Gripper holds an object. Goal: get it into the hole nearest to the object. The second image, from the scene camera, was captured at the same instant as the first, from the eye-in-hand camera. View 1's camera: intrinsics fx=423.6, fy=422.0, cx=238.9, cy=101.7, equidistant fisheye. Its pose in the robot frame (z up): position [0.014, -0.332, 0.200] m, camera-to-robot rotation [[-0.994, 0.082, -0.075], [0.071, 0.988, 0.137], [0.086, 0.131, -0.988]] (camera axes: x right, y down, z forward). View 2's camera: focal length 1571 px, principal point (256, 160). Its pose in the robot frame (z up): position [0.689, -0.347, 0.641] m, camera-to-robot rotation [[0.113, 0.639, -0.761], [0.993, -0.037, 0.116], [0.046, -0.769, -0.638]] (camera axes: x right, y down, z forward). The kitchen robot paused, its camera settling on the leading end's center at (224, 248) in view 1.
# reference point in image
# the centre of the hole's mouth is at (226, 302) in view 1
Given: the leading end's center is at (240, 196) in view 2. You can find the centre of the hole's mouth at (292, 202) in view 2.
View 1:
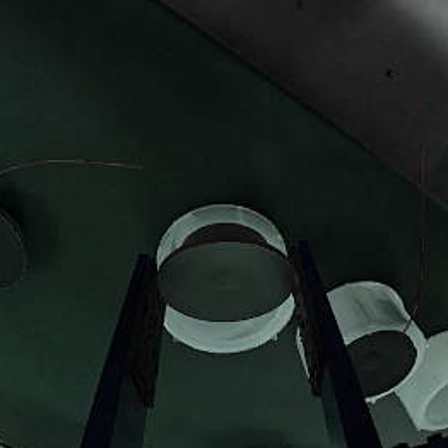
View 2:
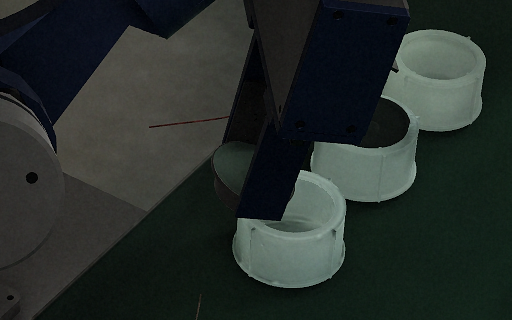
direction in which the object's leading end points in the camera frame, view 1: [-0.06, -0.48, 0.88]
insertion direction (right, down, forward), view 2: [-0.05, 0.77, 0.64]
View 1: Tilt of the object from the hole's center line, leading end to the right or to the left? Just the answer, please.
right
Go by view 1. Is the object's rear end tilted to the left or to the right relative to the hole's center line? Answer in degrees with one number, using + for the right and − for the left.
-3
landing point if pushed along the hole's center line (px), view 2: (240, 203)
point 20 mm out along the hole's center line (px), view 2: (294, 176)
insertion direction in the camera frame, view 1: [-0.09, -0.13, 0.99]
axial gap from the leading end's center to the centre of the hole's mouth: 5.2 mm
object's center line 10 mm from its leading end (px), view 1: (225, 267)
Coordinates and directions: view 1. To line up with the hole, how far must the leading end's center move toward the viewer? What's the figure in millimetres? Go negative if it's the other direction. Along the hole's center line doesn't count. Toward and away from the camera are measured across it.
-30.3
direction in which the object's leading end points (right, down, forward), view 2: [-0.40, 0.70, 0.59]
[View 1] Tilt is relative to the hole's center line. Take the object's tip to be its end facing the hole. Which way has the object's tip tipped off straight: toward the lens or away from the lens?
Toward the lens, by 21°.
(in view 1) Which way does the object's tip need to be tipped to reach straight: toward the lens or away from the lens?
Away from the lens, by 21°.
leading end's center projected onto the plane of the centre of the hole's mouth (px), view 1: (223, 242)
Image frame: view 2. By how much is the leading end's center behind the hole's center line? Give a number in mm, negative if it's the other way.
-3.4
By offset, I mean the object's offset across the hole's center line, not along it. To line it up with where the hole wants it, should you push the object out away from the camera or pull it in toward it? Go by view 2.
Push out
